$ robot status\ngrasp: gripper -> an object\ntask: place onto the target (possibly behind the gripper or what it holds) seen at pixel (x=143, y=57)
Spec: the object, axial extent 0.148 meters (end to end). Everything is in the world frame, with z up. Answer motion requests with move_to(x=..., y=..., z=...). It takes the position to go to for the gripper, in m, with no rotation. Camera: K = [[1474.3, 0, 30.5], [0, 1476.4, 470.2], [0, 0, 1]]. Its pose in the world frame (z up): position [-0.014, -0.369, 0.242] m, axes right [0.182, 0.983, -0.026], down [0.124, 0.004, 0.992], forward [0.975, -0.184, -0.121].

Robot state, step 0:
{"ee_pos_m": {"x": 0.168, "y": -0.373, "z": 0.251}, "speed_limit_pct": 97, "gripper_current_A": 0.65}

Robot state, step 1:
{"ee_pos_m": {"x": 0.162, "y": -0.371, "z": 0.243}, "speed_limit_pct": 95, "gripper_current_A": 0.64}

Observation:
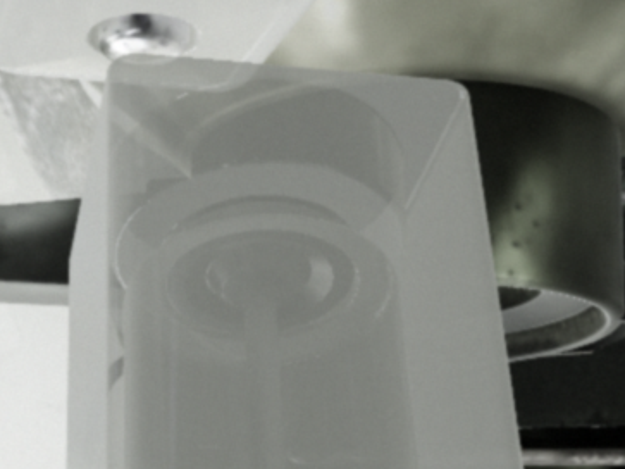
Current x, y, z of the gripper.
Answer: {"x": 0.162, "y": -0.371, "z": 0.243}
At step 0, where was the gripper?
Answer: {"x": 0.168, "y": -0.373, "z": 0.251}
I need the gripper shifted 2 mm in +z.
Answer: move_to(x=0.162, y=-0.371, z=0.245)
